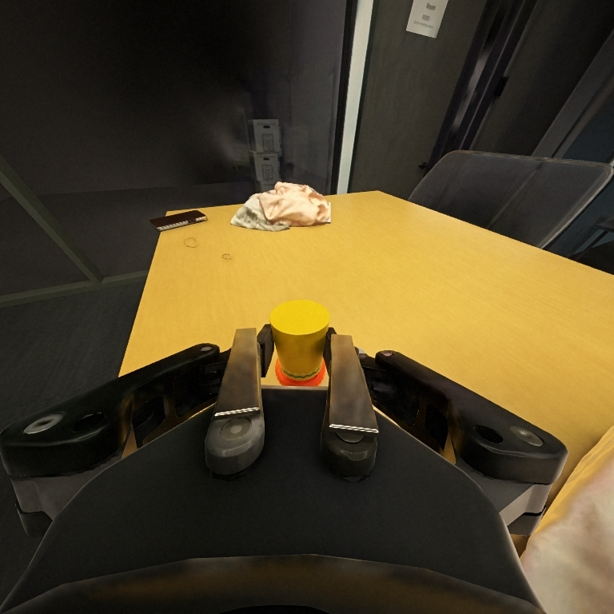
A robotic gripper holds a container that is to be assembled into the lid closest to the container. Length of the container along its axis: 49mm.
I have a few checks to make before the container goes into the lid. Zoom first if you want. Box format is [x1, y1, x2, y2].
[220, 270, 380, 430]
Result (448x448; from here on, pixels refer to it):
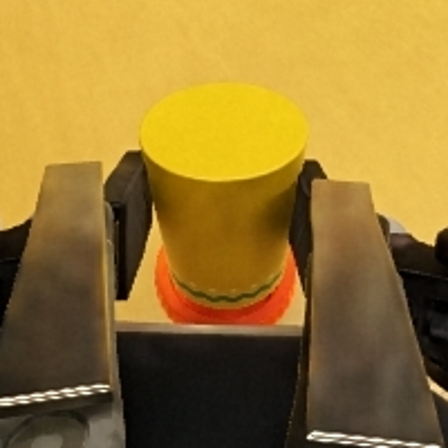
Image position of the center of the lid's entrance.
(225, 262)
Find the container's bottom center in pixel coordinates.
(227, 260)
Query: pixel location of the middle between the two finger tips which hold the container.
(222, 190)
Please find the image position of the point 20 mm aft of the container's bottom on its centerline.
(225, 210)
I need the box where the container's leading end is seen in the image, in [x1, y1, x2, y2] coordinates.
[168, 218, 285, 310]
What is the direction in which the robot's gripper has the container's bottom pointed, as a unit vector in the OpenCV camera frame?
[0.00, 0.84, 0.54]
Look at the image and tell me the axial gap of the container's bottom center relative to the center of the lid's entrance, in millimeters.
24.0
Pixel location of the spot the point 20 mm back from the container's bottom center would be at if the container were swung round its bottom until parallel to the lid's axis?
(226, 221)
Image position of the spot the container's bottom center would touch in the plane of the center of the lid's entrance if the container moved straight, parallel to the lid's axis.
(227, 298)
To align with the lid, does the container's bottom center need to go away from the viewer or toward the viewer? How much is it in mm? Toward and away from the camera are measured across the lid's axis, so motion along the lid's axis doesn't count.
13.2 mm away
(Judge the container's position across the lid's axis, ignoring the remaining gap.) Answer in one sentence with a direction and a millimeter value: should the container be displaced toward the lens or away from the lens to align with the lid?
It should be displaced 13.2 mm away from the lens.
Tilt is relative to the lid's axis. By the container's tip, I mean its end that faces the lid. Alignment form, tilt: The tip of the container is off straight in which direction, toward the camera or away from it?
The tip is off straight by 11° toward the camera.
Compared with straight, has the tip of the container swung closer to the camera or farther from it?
closer
